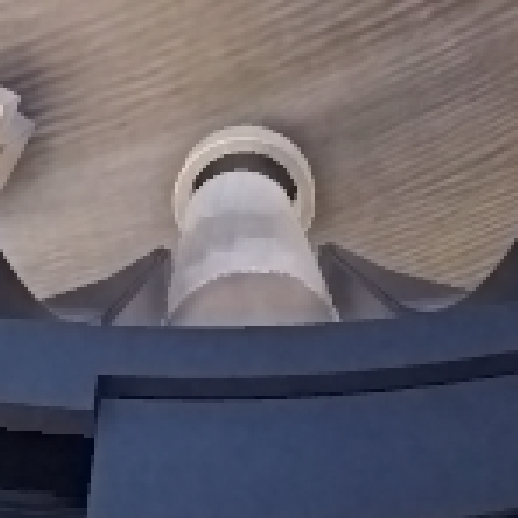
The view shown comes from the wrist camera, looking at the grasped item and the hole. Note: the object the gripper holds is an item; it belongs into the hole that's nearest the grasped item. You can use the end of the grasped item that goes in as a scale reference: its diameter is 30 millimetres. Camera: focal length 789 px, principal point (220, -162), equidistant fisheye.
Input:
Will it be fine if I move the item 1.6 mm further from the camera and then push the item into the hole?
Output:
Not yet. Swing the item's back end 2° to the left and 7° further from the camera, pivoting on its leading end. Then make that move, and slide it straight in.
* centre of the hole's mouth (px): (243, 203)
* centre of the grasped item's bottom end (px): (240, 223)
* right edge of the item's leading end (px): (295, 226)
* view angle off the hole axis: 19°
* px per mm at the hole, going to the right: 3.4
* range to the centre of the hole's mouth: 24.1 cm
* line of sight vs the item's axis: 14°
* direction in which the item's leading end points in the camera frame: [0.01, 0.24, 0.97]
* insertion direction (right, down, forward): [0.06, 0.12, 0.99]
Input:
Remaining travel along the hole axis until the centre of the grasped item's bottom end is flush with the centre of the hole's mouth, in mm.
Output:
Unclear at this size: roughly 0 to 25 mm. A closer look would settle it.
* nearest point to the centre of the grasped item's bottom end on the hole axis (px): (241, 228)
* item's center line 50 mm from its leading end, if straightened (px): (231, 303)
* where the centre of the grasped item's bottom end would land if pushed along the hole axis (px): (242, 198)
